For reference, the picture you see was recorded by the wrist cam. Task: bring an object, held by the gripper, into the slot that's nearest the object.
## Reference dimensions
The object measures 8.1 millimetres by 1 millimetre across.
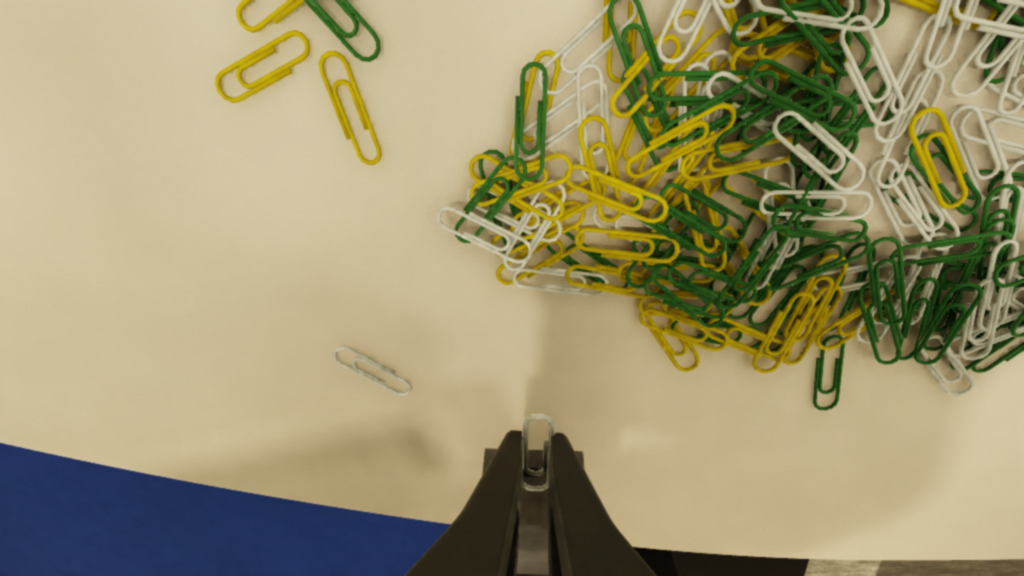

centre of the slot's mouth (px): (520, 471)
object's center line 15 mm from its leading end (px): (535, 454)
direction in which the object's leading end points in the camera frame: [0.01, 0.81, 0.59]
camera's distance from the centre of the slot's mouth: 13.1 cm
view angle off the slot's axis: 26°

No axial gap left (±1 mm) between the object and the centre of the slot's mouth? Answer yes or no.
no
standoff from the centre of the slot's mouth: 3.3 mm
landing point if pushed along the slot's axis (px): (534, 496)
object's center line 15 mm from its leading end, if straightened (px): (535, 460)
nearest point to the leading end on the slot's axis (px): (520, 465)

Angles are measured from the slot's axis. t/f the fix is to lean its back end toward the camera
true

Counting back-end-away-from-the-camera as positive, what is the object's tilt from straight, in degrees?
6 degrees

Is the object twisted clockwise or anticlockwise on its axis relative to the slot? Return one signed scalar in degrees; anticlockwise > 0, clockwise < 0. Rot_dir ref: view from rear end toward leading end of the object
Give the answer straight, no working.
-2

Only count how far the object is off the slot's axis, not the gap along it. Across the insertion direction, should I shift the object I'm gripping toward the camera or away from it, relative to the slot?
I should shift it away from the camera.

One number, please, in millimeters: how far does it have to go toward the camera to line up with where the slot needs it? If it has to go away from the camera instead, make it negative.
-6.4 mm
